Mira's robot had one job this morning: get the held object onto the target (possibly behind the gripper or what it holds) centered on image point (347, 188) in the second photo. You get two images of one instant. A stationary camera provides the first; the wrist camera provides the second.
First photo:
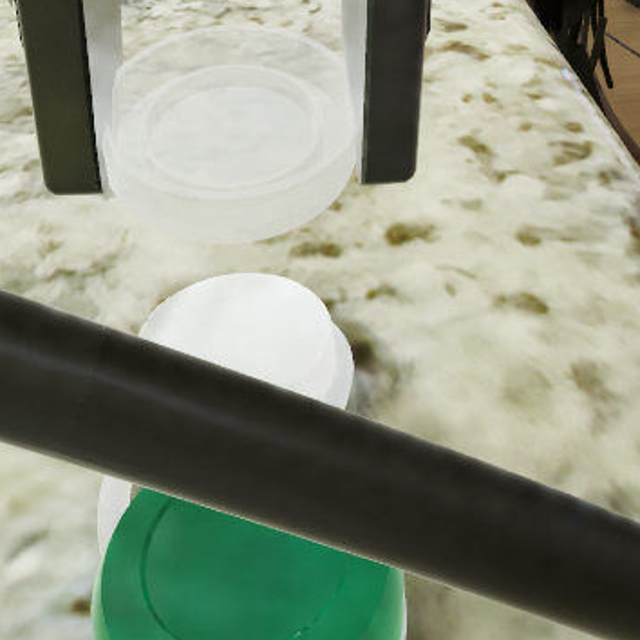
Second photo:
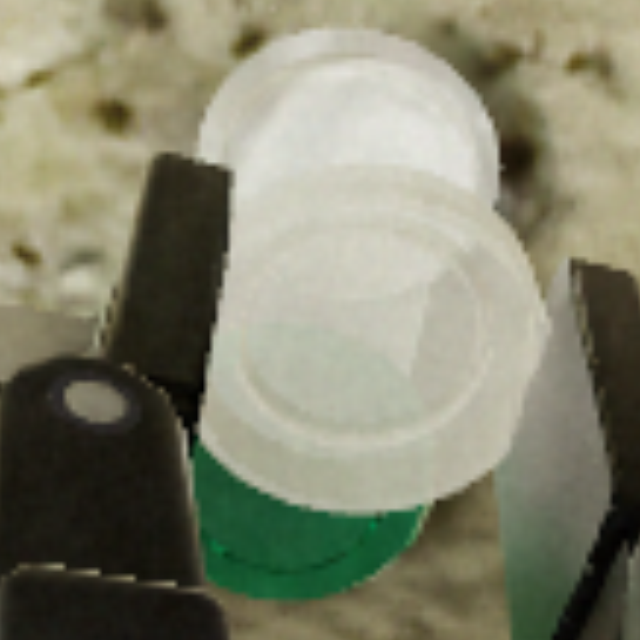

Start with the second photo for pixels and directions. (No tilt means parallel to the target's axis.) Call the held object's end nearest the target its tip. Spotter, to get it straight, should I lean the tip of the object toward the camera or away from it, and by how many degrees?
Away from the camera, 10°
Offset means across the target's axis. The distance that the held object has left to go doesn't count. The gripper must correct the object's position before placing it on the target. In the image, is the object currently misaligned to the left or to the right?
To the right
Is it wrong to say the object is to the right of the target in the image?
No
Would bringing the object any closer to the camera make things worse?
No
